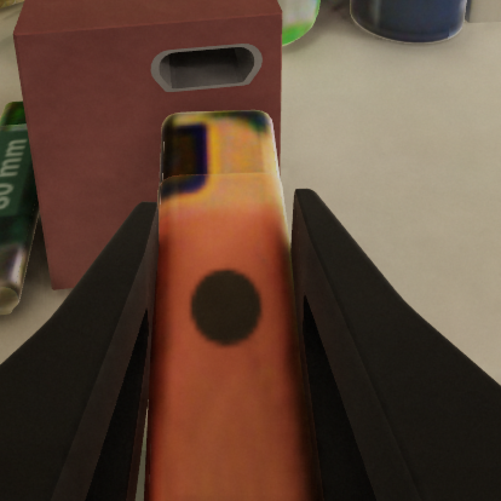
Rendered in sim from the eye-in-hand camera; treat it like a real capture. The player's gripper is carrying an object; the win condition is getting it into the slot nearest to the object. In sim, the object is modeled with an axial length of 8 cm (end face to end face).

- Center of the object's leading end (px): [217, 123]
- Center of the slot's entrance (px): [207, 67]
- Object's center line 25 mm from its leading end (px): [222, 246]
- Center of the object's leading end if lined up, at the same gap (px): [220, 138]
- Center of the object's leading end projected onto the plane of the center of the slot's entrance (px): [204, 55]
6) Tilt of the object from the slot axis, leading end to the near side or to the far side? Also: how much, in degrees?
14° to the near side
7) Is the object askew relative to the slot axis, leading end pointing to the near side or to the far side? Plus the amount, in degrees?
14° to the near side
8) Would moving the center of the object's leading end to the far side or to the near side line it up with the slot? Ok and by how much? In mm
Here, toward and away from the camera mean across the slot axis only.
4 mm to the far side
